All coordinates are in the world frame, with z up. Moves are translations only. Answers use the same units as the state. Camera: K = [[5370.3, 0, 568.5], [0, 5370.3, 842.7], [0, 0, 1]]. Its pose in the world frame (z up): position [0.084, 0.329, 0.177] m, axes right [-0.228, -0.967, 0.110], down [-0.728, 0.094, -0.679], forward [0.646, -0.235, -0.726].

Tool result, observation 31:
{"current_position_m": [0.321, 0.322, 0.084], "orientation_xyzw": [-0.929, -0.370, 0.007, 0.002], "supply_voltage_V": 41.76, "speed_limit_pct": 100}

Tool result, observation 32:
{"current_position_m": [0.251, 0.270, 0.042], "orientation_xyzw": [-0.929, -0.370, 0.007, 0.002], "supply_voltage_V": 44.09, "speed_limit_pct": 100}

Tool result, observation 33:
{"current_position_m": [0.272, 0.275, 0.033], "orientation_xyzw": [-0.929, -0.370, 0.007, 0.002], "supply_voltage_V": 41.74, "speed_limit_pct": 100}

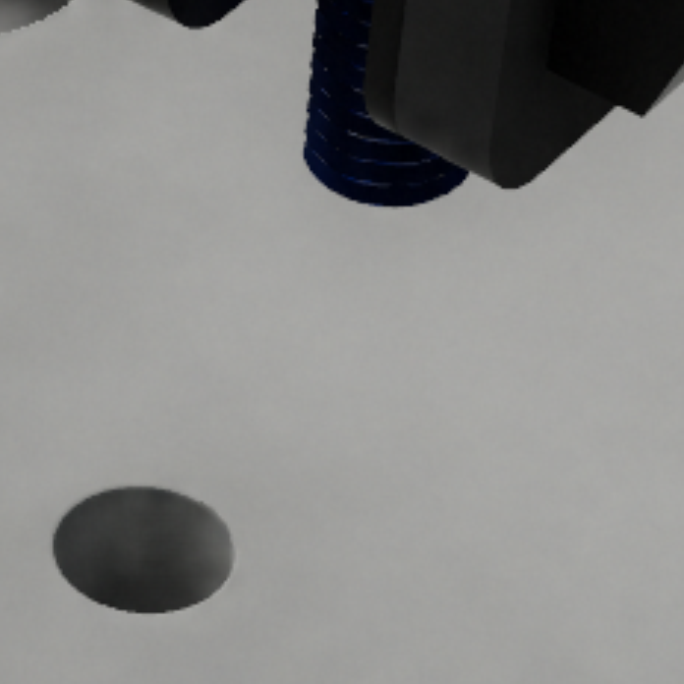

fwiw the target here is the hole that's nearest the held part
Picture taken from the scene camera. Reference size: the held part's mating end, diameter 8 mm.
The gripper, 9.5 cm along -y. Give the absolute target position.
[0.272, 0.180, 0.033]

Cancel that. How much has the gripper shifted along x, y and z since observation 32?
[0.021, 0.005, -0.009]
